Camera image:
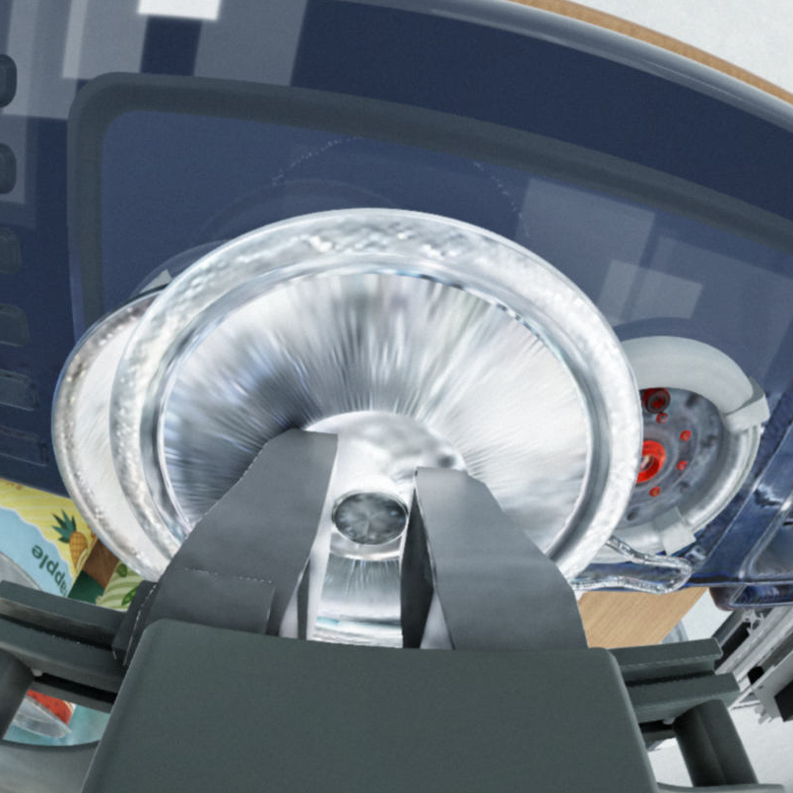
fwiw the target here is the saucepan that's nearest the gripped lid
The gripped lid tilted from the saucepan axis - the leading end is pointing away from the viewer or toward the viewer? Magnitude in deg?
Away, 3°

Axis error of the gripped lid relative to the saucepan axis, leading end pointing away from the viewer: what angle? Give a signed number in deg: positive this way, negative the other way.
3

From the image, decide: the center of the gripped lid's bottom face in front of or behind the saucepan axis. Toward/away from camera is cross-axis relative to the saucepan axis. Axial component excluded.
In front

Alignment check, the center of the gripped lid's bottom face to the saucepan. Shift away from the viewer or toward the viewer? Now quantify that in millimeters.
Away, 16 mm

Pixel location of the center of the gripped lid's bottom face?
(372, 481)

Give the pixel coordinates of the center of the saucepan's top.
(260, 500)

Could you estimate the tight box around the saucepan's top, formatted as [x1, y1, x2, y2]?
[49, 277, 499, 631]

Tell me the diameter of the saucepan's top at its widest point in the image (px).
461 px

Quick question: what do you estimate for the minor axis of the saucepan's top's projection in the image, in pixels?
342 px

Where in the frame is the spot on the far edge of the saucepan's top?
(247, 625)

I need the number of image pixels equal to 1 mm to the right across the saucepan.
4.7

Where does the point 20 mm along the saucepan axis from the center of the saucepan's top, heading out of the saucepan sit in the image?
(239, 572)

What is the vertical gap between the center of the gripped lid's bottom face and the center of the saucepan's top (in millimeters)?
6 mm

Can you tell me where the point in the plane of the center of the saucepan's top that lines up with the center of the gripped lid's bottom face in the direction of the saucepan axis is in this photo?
(374, 461)

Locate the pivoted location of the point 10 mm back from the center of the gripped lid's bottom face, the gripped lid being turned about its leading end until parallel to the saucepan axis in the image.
(369, 519)

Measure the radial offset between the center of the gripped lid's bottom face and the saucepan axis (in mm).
27 mm
